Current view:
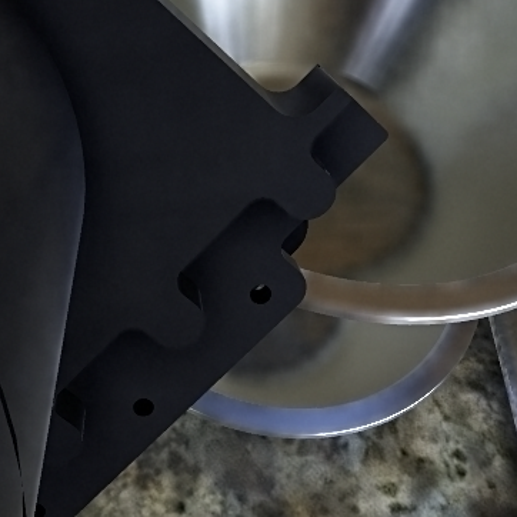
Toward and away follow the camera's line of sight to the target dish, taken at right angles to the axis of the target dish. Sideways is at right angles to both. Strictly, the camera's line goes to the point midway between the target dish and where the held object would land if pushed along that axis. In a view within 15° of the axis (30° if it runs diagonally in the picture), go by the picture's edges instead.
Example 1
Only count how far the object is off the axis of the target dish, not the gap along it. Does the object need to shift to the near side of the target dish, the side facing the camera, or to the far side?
far
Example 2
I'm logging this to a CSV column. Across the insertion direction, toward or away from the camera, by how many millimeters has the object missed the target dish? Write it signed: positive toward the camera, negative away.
6.4
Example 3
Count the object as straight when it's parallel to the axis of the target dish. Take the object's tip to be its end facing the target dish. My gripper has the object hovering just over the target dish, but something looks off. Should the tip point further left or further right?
Further left.
